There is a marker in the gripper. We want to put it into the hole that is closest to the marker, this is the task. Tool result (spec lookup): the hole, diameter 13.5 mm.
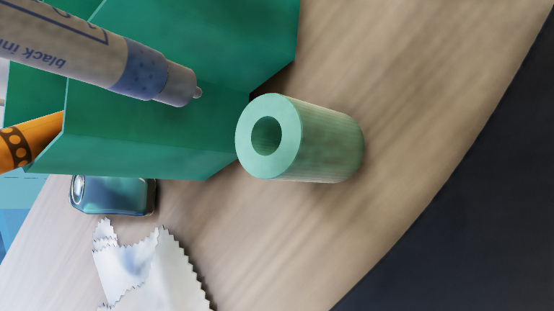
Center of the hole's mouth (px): (266, 135)
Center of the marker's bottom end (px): (200, 93)
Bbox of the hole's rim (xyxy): [250, 116, 281, 155]
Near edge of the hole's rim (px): (281, 139)
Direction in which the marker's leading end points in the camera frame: [0.57, 0.15, 0.81]
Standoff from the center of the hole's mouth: 34.1 mm
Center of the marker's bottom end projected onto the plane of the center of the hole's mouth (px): (279, 113)
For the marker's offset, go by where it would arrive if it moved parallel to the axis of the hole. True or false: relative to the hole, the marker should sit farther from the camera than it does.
True
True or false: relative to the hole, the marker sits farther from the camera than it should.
False
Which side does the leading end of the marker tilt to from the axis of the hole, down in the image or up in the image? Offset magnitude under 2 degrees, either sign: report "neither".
Down
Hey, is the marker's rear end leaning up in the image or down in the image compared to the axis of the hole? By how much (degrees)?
Up, 4 degrees
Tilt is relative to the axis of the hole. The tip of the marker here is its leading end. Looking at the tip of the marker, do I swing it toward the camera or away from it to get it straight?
Toward
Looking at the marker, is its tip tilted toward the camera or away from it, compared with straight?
away
